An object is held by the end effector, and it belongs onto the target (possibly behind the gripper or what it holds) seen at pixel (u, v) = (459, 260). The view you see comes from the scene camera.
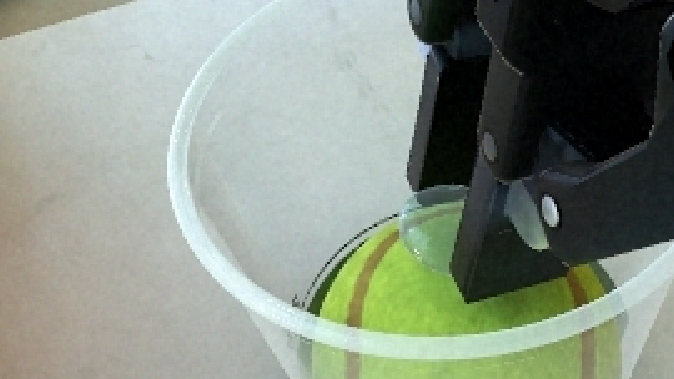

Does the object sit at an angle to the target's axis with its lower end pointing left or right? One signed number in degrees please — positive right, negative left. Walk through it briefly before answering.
Lower end at (449,238)
10 mm back along its center line: (462,203)
If it were straight, that would be at (447,203)
The difference has a component of 15.6 px right
At about 5.46 px/mm, that's 15.6 / 5.46 = 2.9 mm
Its back end leans asin(2.9 / 10) = 17° that way, so its lower end points left
So: -17
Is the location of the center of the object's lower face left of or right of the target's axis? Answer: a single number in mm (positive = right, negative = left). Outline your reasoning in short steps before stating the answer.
Lower end at (449,238), target at (459,260)
Gap along the axis ≈ 6.2 mm
Pushed straight on, it lands at (451,259)
Its miss has a component of 8.1 px left
Scale that way ≈ 5.2 px/mm
Offset = 8.1 / 5.2 = 1.6 mm
So: -1.6
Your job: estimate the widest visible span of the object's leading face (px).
105
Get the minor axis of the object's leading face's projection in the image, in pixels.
79
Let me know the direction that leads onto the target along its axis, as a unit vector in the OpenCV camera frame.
[0.03, 0.77, 0.64]
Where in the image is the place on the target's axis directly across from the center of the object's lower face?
(458,239)
